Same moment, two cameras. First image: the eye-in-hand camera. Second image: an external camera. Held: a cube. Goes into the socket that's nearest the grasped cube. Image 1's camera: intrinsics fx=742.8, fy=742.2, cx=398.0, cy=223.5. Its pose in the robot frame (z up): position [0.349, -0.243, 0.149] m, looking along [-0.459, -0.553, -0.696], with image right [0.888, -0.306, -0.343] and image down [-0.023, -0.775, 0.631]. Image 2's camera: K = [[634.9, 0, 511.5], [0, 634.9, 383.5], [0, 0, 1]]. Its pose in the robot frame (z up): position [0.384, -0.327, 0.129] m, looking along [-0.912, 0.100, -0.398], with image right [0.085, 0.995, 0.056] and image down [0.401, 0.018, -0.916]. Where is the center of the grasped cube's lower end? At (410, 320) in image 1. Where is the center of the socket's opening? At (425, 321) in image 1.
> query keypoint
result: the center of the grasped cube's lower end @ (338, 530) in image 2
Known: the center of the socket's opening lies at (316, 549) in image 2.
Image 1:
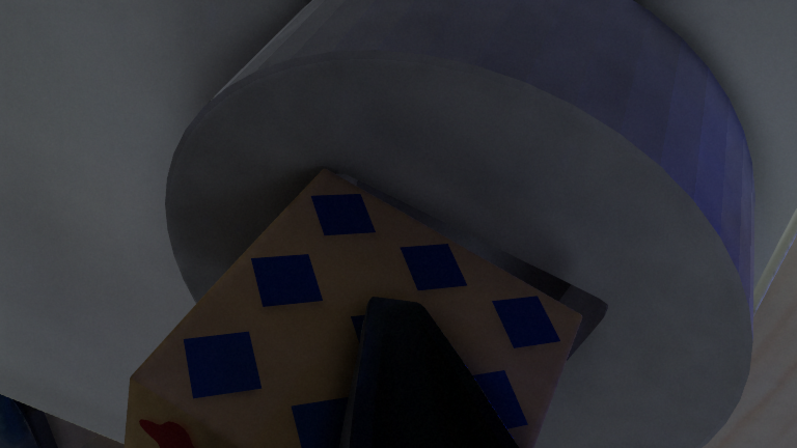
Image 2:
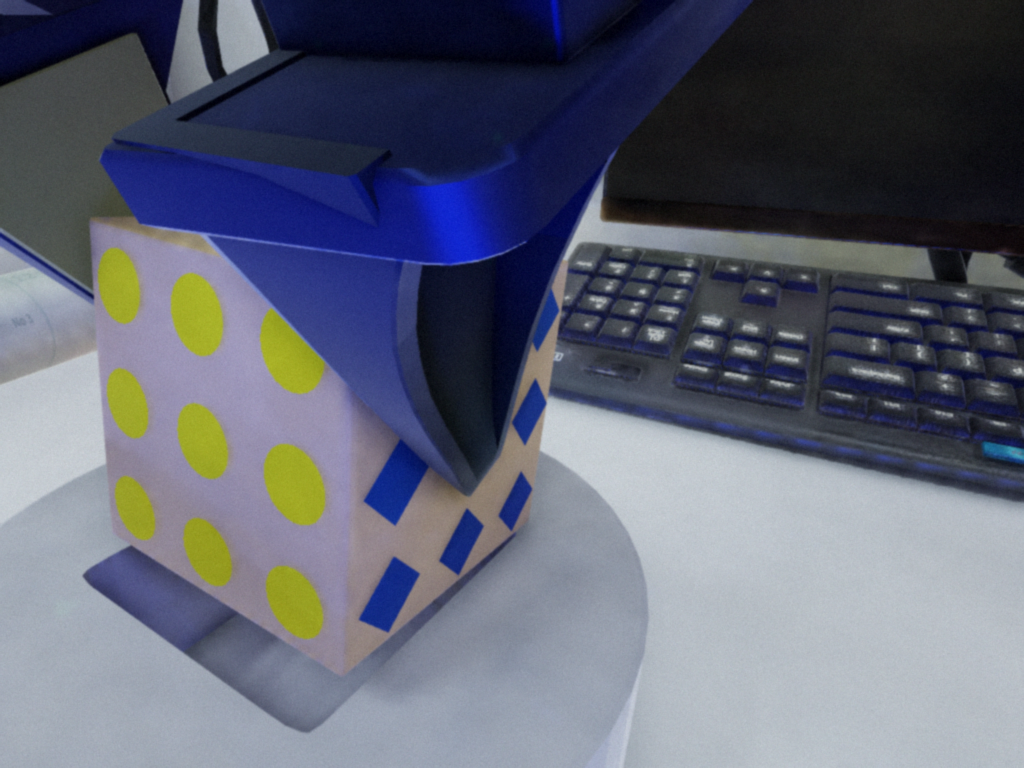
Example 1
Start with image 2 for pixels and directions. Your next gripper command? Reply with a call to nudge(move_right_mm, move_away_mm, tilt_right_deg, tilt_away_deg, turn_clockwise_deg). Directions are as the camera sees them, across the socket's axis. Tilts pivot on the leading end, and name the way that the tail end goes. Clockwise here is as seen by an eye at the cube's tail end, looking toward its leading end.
nudge(-4.4, 0.2, -5, -3, 1)
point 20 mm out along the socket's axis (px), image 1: (393, 392)
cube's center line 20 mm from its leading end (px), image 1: (368, 388)
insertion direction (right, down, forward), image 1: [0.34, -0.63, 0.70]
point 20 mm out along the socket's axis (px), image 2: (309, 462)
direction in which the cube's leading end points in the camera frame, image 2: [-0.12, 0.94, 0.33]
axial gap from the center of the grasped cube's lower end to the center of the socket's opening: 4.1 mm
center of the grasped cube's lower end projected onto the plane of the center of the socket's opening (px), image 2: (339, 547)
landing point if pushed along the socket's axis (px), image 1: (416, 307)

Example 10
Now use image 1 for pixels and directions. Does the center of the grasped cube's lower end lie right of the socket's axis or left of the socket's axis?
left
